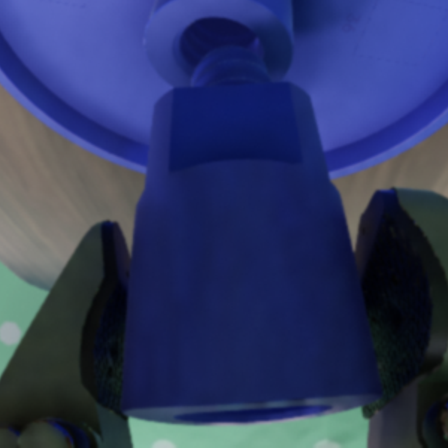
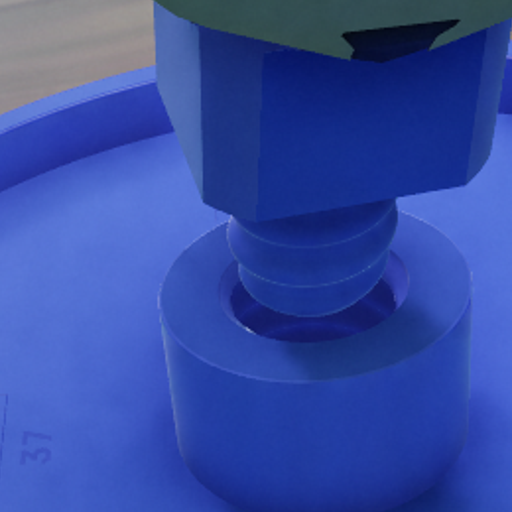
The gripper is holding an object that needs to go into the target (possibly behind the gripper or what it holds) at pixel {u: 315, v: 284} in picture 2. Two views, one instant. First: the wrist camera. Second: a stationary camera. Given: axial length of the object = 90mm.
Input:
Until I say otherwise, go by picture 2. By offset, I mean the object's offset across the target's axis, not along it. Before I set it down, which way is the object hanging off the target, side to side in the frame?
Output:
Left
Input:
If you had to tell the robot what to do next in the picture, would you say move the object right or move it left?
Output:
I'd say move it right.
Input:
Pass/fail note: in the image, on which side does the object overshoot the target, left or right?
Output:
Left
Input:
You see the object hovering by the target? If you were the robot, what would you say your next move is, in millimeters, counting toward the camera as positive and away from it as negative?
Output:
-4.2 mm
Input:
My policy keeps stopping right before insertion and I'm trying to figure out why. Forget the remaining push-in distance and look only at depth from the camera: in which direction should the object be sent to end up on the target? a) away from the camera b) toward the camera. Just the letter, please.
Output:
a
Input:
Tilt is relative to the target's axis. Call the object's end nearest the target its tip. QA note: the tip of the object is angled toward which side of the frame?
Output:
Left
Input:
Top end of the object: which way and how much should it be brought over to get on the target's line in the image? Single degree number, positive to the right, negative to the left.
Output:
-5°
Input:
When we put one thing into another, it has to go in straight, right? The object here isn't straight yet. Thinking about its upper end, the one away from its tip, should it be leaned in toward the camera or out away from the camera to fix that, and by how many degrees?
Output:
Out away from the camera, 6 degrees.
